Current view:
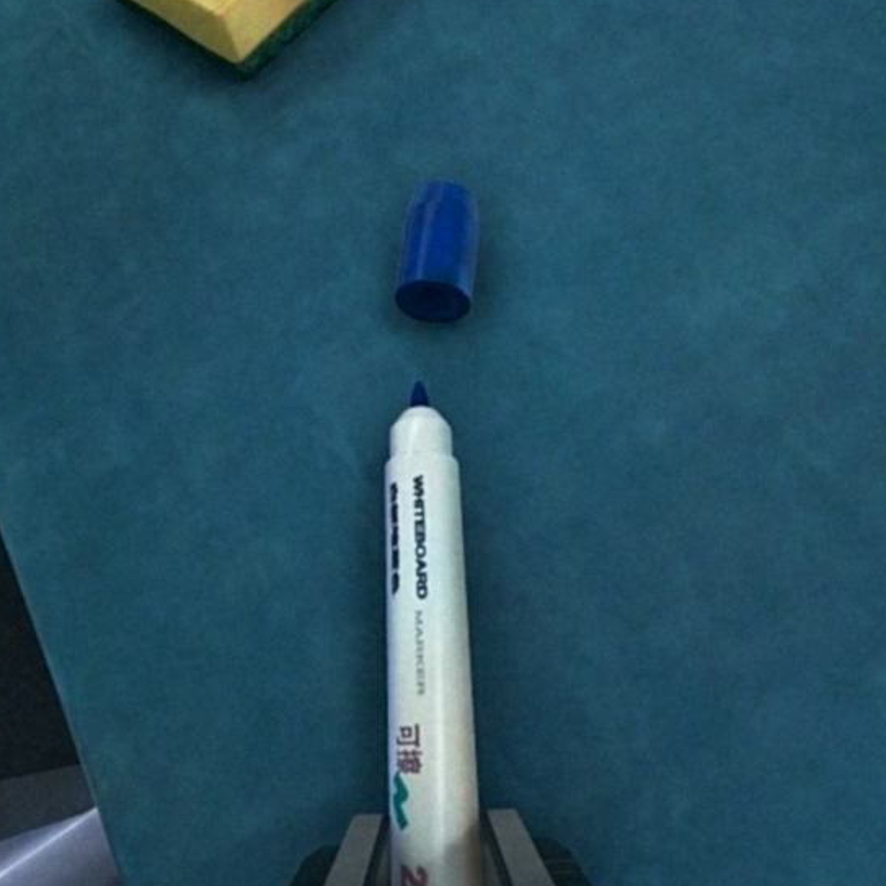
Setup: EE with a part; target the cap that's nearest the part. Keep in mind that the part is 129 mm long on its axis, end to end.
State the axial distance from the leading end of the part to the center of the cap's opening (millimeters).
25.6 mm

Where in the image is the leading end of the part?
[418, 384]

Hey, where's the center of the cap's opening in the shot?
[432, 303]

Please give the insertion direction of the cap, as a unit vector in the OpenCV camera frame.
[0.11, -0.96, 0.24]

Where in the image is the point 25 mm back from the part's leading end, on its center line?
[422, 487]

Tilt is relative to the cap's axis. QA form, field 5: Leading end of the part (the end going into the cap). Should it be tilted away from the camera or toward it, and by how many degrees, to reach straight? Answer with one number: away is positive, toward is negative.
-8°

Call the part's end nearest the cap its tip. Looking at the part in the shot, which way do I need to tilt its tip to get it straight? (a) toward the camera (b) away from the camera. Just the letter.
a

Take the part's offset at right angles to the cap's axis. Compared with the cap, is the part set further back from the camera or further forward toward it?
Further forward

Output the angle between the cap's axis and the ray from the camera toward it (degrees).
58 degrees

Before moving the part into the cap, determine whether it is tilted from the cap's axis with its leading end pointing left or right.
left

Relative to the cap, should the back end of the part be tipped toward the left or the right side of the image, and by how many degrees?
Toward the left side, 8 degrees

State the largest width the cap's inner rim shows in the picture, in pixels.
56 px

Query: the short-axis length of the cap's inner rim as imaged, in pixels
30 px

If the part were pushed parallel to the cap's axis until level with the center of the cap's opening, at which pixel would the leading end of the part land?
[430, 284]

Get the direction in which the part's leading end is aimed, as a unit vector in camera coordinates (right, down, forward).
[-0.04, -0.93, 0.36]

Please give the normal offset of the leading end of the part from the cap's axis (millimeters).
8.2 mm
